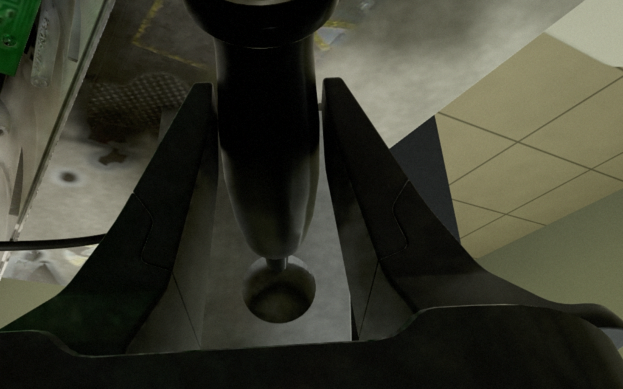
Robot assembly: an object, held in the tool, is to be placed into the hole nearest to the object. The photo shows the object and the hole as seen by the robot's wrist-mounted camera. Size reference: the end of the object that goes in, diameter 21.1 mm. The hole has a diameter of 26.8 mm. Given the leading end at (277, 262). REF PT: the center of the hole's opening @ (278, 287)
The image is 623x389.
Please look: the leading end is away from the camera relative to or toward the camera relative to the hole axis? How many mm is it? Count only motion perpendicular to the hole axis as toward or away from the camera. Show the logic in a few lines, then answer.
Leading end at (277, 262), hole at (278, 287)
Gap along the axis ≈ 18.6 mm
Pushed straight in, it lands at (277, 281)
Its miss has a component of 5.6 px away from the camera
Scale that way ≈ 2.61 px/mm
Offset = 5.6 / 2.61 = 2.1 mm
Final answer: 2.1 mm away
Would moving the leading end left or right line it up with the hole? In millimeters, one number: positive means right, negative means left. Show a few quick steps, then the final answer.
Leading end at (277, 262), hole at (278, 287)
Gap along the axis ≈ 18.6 mm
Pushed straight in, it lands at (277, 281)
Its miss has a component of 0.7 px left
Scale that way ≈ 2.76 px/mm
Offset = 0.7 / 2.76 = 0.3 mm
Final answer: 0.3
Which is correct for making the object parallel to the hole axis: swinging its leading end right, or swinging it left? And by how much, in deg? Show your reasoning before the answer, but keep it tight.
Leading end at (277, 262)
50 mm back along its center line: (273, 192)
If it were straight, that would be at (274, 191)
The difference has a component of 1.5 px left
At about 3.74 px/mm, that's 1.5 / 3.74 = 0.4 mm
Its rear end leans asin(0.4 / 50) = 0° that way
Final answer: 0°
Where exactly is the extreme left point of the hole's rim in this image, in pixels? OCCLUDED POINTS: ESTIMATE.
(241, 288)
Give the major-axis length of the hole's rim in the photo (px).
74
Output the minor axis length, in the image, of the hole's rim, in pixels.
70
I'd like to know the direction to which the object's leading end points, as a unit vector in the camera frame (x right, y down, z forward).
[-0.03, 0.47, 0.88]
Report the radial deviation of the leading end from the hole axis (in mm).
2.1
